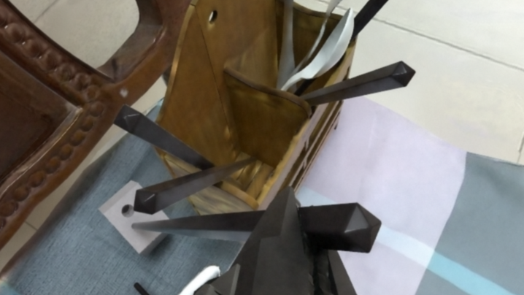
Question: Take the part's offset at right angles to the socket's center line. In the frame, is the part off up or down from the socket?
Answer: down
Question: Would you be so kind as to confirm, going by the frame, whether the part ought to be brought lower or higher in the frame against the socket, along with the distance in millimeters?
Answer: Higher, 10.2 mm
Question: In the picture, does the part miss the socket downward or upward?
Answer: It misses downward in the picture.
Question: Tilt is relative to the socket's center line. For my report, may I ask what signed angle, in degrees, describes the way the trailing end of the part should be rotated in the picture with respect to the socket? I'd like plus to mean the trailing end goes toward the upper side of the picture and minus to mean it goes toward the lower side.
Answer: -9°
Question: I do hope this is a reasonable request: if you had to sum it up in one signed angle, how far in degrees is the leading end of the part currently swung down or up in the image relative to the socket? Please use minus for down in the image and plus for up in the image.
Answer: -9°
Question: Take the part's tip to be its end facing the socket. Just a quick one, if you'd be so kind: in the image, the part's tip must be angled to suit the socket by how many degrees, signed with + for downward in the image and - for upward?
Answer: -9°
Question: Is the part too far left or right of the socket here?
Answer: right
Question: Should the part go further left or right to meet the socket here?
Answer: left
